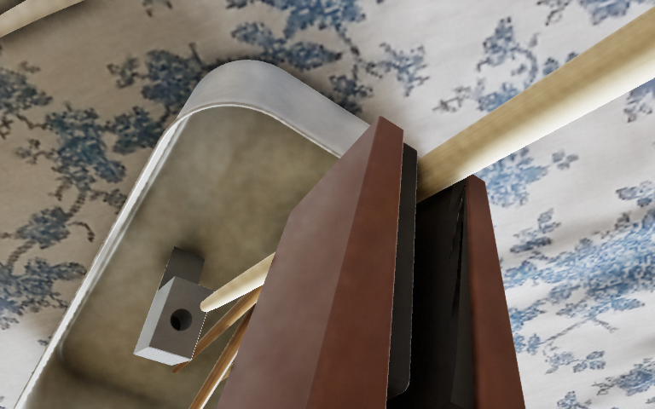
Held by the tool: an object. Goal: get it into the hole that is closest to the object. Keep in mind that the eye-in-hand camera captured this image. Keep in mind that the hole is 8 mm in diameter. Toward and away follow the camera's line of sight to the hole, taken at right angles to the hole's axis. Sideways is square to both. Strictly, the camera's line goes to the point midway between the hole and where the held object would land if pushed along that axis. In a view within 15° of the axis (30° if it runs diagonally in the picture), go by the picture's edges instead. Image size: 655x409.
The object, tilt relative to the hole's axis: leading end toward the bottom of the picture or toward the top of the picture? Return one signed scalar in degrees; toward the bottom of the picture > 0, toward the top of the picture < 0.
1

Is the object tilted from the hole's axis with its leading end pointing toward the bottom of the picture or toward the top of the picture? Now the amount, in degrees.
Down, 1°
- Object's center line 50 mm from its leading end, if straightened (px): [261, 275]

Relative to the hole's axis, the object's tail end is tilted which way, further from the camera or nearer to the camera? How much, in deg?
Nearer, 1°
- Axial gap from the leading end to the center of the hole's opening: 20.7 mm
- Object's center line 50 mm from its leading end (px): [257, 275]
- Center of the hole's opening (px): [181, 319]
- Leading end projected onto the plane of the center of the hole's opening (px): [189, 315]
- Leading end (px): [205, 306]

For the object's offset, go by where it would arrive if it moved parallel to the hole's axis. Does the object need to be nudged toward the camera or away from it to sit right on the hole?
Toward it
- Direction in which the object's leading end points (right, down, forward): [-0.47, 0.33, 0.82]
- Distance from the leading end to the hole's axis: 3.2 mm
